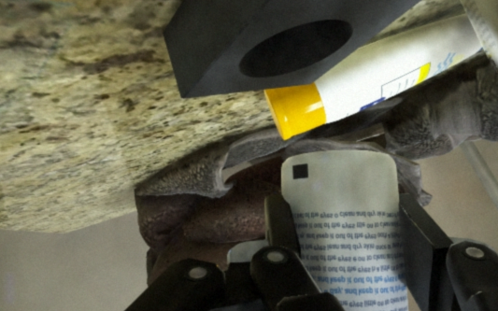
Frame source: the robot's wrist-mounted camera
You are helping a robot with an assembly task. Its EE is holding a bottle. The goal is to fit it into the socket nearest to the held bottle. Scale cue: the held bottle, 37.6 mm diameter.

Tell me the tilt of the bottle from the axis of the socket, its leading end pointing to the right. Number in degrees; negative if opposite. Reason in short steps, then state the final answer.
Leading end at (336, 156)
30 mm back along its center line: (342, 250)
If it were straight, that would be at (369, 245)
The difference has a component of 27.2 px to the left
At about 3.15 px/mm, that's 27.2 / 3.15 = 8.6 mm
Its tail end leans asin(8.6 / 30) = 17° that way, so its leading end points to the right
So: +17
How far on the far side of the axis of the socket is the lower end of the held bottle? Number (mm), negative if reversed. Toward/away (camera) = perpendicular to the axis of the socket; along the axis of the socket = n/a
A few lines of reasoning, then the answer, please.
Leading end at (336, 156), socket at (295, 51)
Gap along the axis ≈ 36.0 mm
Pushed straight in, it lands at (301, 61)
Its miss has a component of 11.5 px further from the camera
Scale that way ≈ 0.97 px/mm
Offset = 11.5 / 0.97 = 11.9 mm
So: +11.9
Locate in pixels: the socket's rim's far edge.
(302, 68)
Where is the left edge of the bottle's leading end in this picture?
(284, 159)
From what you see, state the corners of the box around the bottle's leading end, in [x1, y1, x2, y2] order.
[283, 148, 391, 163]
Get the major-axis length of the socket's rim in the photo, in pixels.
121
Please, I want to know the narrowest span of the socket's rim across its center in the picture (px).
42
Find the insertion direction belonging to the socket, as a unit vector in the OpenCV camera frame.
[-0.30, -0.91, 0.27]
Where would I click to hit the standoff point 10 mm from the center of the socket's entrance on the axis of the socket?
(305, 78)
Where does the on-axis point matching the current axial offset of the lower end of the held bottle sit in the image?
(333, 153)
